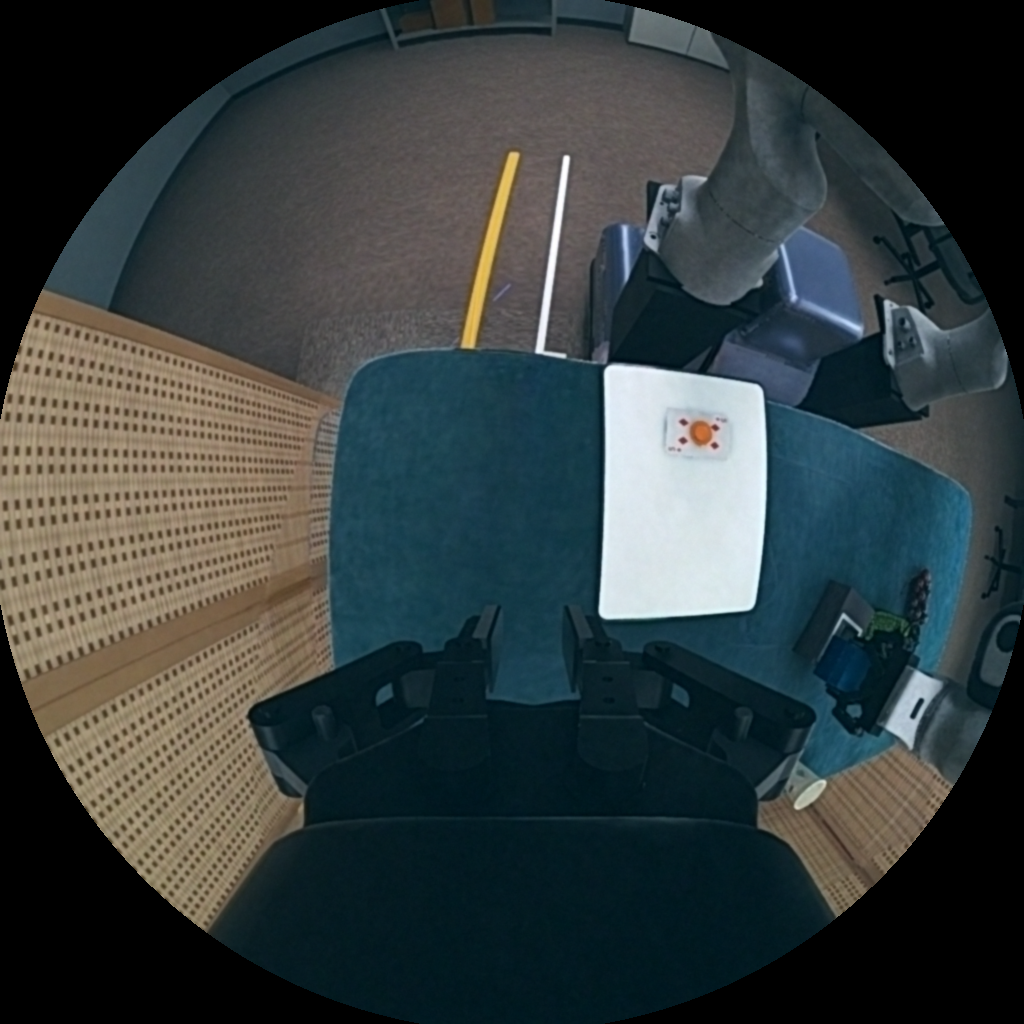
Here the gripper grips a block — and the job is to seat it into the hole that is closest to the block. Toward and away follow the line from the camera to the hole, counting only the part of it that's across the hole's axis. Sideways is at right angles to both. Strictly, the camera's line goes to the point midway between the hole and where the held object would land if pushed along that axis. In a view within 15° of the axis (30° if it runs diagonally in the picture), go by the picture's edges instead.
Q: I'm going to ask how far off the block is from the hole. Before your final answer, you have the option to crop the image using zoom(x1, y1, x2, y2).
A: zoom(740, 620, 890, 770)
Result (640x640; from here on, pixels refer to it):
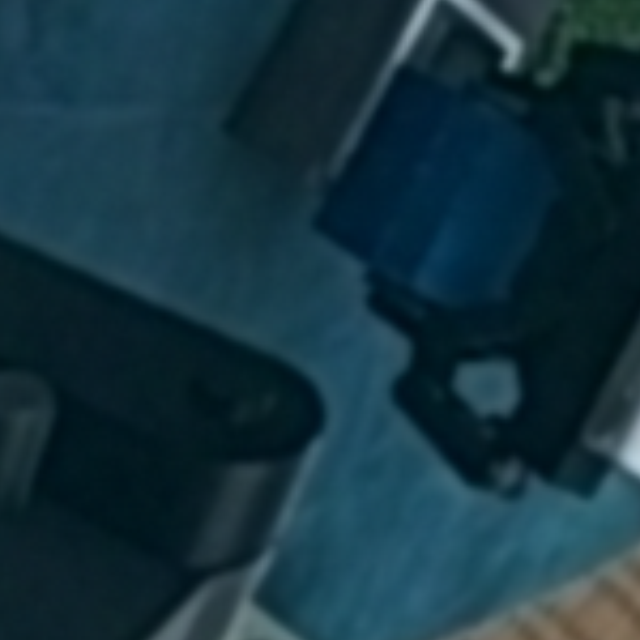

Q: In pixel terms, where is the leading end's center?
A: (400,169)

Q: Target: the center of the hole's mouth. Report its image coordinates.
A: (430,107)

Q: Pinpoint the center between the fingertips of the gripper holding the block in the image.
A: (431,186)

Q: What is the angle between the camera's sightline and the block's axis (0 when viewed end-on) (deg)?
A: 48

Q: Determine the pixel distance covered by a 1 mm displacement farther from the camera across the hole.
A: 1.4

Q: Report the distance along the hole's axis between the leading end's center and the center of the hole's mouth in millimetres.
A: 7.8 mm

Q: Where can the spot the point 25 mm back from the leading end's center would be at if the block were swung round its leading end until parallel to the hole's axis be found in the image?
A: (445,197)

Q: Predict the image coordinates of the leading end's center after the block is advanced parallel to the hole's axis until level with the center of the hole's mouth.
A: (387,161)

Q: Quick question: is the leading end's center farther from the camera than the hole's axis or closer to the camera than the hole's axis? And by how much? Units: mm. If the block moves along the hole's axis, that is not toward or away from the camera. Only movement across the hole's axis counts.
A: Hard to tell from this view: probably between 13.0 mm closer and 1.0 mm farther. I'd look again from closer, or from another side.

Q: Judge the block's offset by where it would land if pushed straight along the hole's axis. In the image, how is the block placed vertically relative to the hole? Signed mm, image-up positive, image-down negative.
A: -23.8 mm

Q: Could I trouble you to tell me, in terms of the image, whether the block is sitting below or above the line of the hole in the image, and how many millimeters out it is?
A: Below, 23.8 mm

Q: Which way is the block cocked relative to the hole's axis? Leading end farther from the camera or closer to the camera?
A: Farther

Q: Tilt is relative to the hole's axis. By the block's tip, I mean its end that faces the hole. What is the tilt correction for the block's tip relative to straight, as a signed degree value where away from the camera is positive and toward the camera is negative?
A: -8°

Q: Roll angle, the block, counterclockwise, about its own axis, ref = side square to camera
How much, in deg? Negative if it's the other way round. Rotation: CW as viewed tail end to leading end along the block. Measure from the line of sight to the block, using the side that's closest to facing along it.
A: 0

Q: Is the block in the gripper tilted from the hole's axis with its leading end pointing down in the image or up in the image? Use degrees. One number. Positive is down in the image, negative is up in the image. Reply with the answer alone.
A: 2
